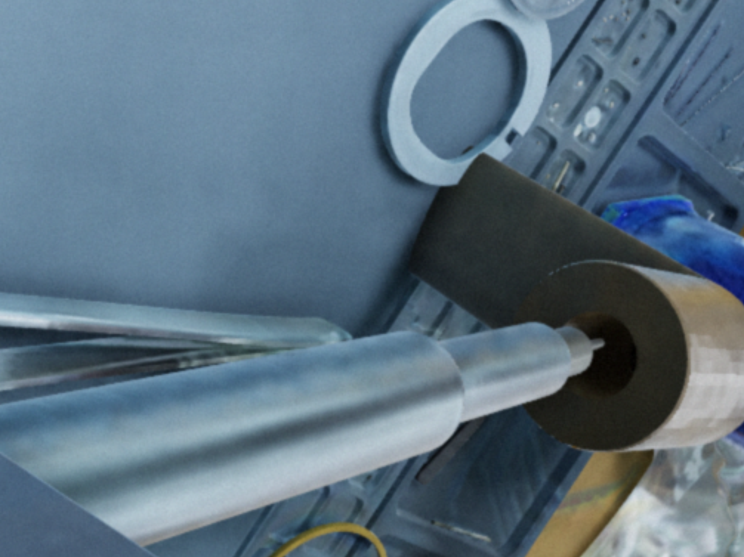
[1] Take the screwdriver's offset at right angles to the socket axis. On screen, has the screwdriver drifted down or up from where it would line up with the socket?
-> Up

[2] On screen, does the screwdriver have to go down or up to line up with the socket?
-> Down

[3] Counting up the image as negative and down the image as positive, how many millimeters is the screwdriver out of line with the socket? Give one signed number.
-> -1 mm

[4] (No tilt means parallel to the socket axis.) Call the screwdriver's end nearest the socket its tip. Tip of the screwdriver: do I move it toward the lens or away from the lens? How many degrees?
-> Toward the lens, 2°

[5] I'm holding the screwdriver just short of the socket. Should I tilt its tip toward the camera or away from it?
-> Toward the camera.

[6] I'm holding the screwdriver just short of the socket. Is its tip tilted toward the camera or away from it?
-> Away from the camera.

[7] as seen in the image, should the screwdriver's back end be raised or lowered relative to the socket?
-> it should be raised.

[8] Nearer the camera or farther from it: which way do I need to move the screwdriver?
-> Farther from it.

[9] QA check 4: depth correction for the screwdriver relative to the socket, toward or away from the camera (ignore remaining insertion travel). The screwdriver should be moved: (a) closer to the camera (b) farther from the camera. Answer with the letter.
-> b

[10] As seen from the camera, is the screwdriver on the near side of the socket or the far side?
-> near
